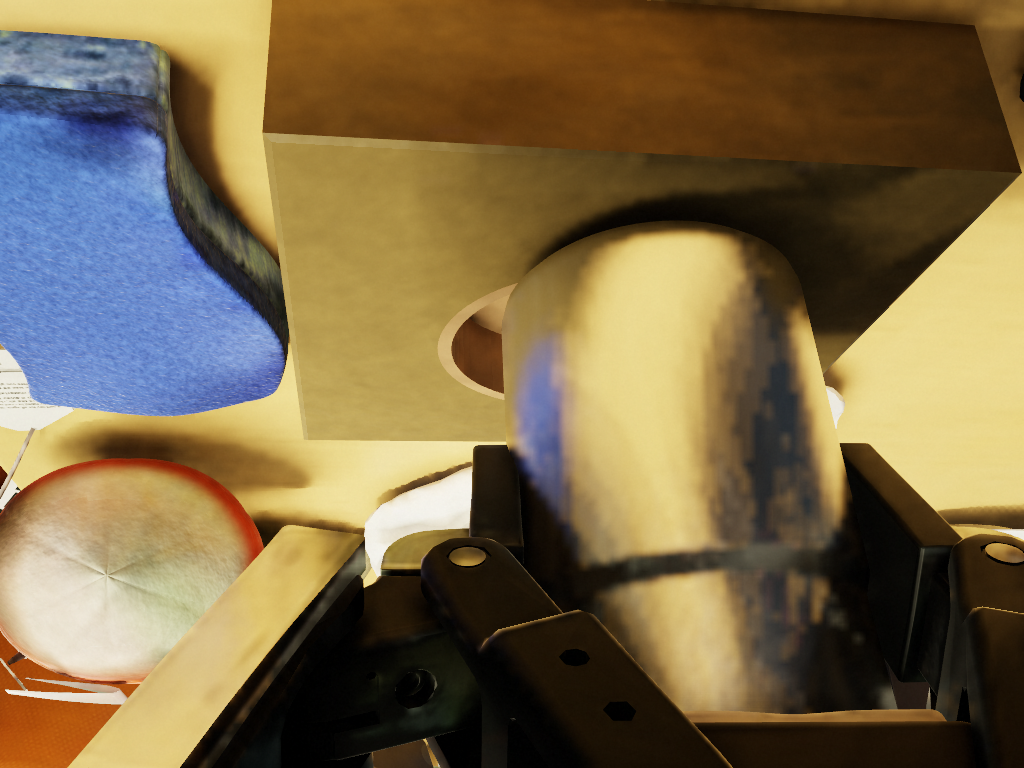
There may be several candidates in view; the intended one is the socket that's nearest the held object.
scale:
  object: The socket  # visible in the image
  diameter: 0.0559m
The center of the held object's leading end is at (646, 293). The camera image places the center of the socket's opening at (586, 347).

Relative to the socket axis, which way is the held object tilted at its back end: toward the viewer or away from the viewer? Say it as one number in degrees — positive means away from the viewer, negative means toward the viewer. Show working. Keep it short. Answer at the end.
If it were straight, the held object would be seen about 61° from end-on
It's seen about 60° from end-on
Its back end leans 61 - 60 = 1° toward the viewer, so its leading end points away from the viewer
Answer: -1

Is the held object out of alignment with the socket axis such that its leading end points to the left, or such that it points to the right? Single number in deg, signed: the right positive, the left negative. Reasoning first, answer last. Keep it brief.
Leading end at (646, 293)
50 mm back along its center line: (682, 562)
If it were straight, that would be at (678, 564)
The difference has a component of 4.3 px to the right
At about 6.33 px/mm, that's 4.3 / 6.33 = 0.7 mm
Its back end leans asin(0.7 / 50) = 1° that way, so its leading end points to the left
Answer: -1

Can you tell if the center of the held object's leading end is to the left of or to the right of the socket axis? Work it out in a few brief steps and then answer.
Leading end at (646, 293), socket at (586, 347)
Gap along the axis ≈ 3.2 mm
Pushed straight in, it lands at (644, 277)
Its miss has a component of 64.8 px to the right
Scale that way ≈ 5.15 px/mm
Offset = 64.8 / 5.15 = 12.6 mm
Answer: Right

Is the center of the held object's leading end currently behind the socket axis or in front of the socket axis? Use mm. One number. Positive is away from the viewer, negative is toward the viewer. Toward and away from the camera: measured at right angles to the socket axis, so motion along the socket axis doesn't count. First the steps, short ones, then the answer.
Leading end at (646, 293), socket at (586, 347)
Gap along the axis ≈ 3.2 mm
Pushed straight in, it lands at (644, 277)
Its miss has a component of 62.3 px toward the viewer
Scale that way ≈ 2.42 px/mm
Offset = 62.3 / 2.42 = 25.7 mm
Answer: -25.7
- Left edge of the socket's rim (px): (453, 360)
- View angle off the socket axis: 64°
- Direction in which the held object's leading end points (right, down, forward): [-0.06, -0.90, 0.44]
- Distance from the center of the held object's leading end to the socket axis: 28.6 mm
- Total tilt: 1°
